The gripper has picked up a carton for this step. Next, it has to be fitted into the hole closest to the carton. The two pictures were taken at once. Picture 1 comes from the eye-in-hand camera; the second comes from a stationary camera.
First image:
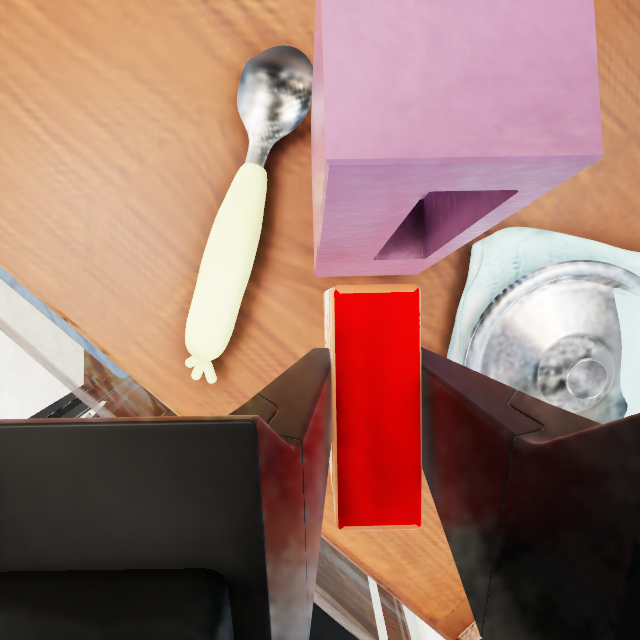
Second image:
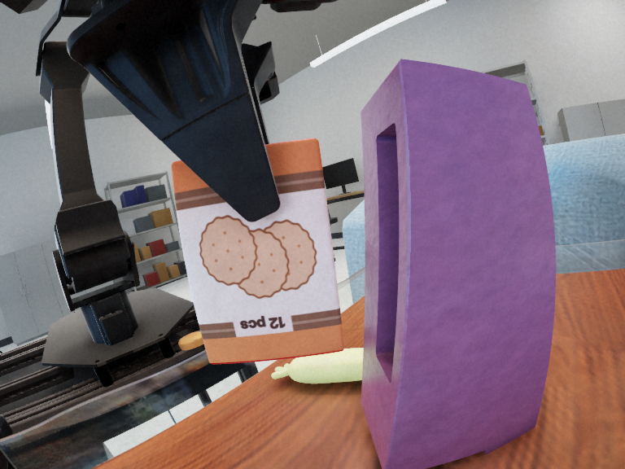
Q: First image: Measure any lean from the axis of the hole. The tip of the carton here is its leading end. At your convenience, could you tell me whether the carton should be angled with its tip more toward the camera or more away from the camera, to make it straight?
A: Away
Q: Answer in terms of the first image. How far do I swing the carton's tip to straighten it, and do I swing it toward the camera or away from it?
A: 5.6°, away from the camera
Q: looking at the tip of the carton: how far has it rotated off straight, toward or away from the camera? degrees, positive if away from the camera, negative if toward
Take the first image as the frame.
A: -5.6°
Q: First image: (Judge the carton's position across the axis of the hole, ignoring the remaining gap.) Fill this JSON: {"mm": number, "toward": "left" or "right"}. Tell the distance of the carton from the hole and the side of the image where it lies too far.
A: {"mm": 18.5, "toward": "left"}
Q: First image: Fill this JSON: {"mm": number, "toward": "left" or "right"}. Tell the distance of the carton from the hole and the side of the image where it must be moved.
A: {"mm": 18.5, "toward": "right"}
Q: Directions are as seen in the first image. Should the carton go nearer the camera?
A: No
